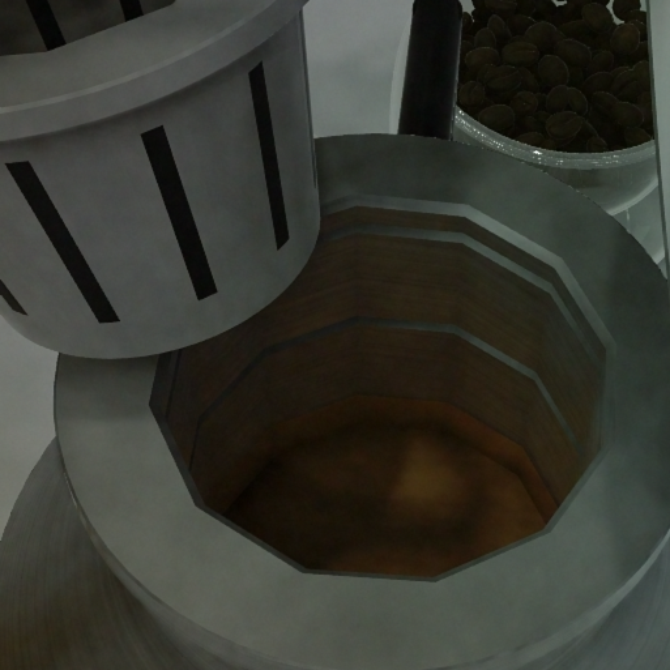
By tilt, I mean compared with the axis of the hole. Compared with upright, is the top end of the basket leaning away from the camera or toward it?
away
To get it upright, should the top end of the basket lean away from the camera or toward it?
toward
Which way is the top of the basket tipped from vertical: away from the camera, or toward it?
away
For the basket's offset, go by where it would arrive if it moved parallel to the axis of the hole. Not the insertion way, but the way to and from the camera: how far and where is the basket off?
15 mm too far from the camera
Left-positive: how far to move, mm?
-23 mm
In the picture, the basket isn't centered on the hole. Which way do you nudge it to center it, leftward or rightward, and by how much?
Rightward, 23 mm
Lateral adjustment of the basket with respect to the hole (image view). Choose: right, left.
Right
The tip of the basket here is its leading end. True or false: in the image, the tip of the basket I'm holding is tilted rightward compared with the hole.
True
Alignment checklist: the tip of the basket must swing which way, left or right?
left
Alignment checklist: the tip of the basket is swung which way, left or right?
right
